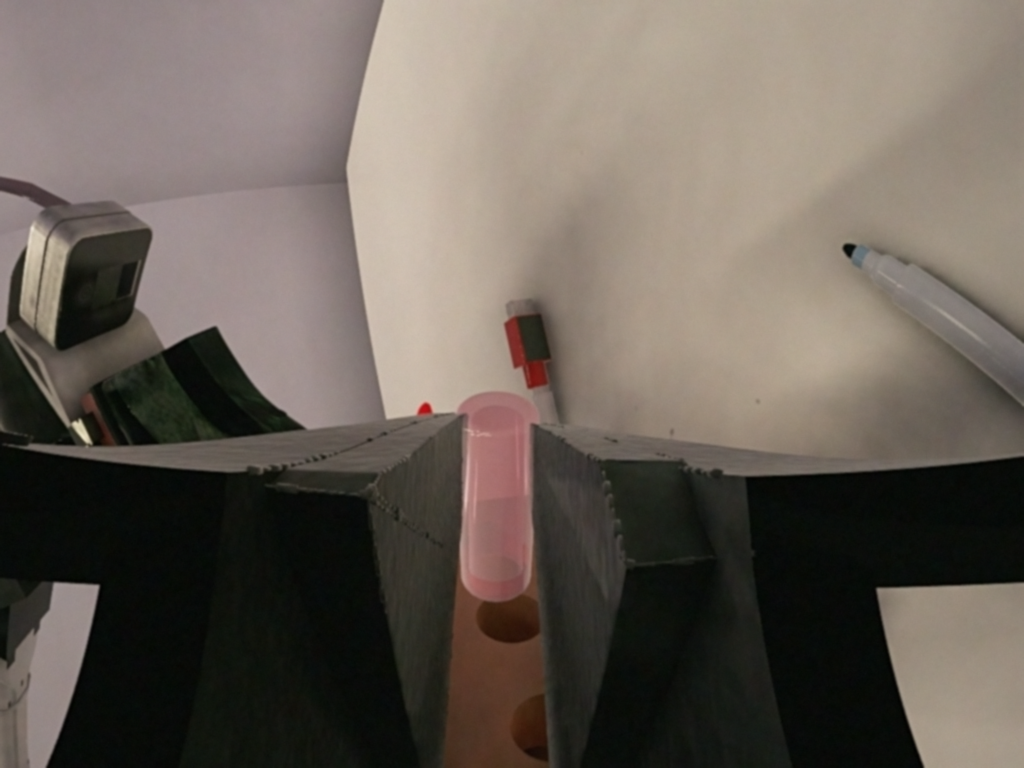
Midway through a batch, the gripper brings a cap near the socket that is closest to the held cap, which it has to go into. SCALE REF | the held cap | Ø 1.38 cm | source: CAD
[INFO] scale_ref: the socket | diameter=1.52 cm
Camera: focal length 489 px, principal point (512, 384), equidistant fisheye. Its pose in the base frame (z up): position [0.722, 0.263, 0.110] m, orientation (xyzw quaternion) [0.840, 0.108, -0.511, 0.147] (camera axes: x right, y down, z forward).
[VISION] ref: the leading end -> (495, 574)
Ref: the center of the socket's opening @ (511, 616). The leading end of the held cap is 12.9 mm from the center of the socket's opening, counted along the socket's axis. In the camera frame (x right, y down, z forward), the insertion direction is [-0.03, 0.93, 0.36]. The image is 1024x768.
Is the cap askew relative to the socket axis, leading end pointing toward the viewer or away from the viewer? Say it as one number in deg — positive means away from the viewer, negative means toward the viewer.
7.5

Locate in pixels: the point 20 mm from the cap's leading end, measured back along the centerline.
(496, 502)

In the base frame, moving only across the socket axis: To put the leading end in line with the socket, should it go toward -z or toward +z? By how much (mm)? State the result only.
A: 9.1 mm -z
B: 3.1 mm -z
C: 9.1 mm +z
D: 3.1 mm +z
B

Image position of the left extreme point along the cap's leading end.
(461, 573)

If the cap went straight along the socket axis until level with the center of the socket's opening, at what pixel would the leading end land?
(495, 617)

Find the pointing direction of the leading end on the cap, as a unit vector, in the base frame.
[-0.11, -0.99, -0.06]

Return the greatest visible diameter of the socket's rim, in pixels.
70

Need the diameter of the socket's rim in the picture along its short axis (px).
50

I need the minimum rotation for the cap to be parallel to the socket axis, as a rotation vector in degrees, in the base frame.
[-4, 0, 7]

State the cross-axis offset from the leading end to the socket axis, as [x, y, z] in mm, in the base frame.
[1.4, 0.0, -3.1]

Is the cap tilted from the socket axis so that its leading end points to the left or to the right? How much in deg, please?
0.2° right

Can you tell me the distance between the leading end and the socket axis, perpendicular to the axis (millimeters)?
3.4
